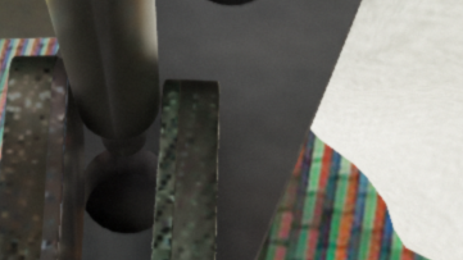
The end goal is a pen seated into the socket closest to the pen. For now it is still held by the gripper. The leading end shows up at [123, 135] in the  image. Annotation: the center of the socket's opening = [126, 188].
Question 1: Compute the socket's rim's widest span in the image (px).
94

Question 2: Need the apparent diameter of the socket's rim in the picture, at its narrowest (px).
88

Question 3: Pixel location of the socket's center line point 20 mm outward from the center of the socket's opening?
[124, 140]

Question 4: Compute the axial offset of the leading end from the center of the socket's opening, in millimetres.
22.3

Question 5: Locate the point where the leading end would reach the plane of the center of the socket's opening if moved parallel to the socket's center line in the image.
[126, 189]

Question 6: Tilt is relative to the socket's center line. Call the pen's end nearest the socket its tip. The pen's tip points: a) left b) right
b

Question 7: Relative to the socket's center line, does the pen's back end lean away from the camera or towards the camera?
Towards
